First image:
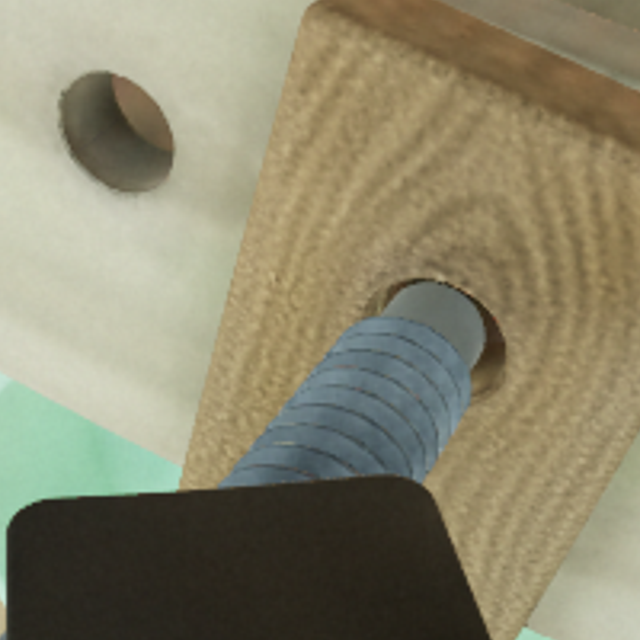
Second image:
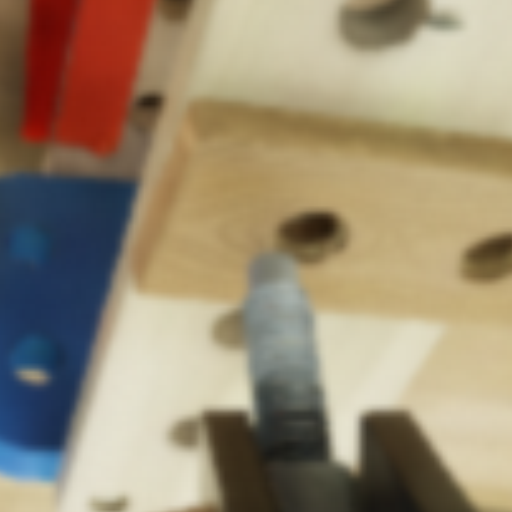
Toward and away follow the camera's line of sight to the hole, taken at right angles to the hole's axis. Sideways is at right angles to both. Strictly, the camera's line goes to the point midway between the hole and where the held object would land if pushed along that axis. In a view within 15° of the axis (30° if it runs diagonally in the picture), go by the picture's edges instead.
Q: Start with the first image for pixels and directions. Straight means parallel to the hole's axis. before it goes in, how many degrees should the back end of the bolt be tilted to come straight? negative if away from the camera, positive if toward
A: -3°
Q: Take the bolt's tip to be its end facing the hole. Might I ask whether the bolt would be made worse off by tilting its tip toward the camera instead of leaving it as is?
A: No
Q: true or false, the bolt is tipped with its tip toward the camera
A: false
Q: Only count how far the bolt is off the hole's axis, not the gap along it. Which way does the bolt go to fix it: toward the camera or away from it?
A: Away from the camera, 9 mm.
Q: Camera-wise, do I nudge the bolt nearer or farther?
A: farther
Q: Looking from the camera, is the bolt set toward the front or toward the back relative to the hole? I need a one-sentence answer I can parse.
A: It is set toward the front.
